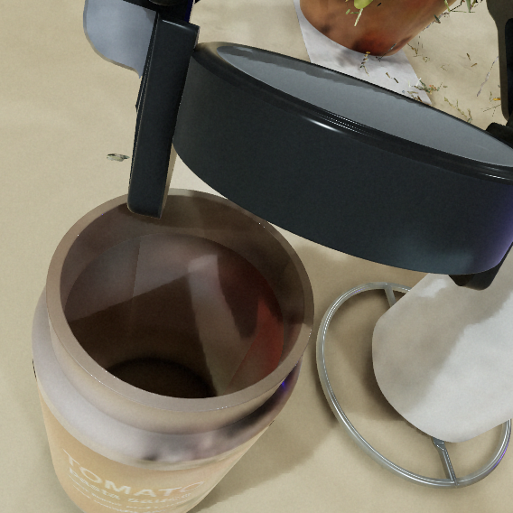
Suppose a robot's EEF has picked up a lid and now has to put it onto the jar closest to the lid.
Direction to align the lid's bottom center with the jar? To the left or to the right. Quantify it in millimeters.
21.8 mm left

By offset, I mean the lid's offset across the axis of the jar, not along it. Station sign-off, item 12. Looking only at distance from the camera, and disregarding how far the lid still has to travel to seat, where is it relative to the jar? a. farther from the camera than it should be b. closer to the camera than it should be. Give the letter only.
a

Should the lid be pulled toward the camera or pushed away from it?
pulled

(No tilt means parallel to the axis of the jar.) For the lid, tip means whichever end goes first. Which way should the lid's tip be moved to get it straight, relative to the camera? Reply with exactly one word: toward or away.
away

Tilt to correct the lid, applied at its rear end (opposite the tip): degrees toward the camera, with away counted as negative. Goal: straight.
20°
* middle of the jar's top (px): (192, 281)
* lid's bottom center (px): (339, 178)
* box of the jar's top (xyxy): [46, 187, 315, 412]
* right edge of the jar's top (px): (312, 333)
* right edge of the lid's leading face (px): (495, 234)
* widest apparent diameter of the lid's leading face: 352 px
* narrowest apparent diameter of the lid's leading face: 105 px
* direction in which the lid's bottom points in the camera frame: [-0.30, 0.83, 0.47]
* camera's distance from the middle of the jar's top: 11.7 cm
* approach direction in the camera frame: [-0.31, 0.60, 0.74]
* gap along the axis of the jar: 35.0 mm
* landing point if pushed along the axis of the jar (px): (288, 270)
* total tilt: 21°
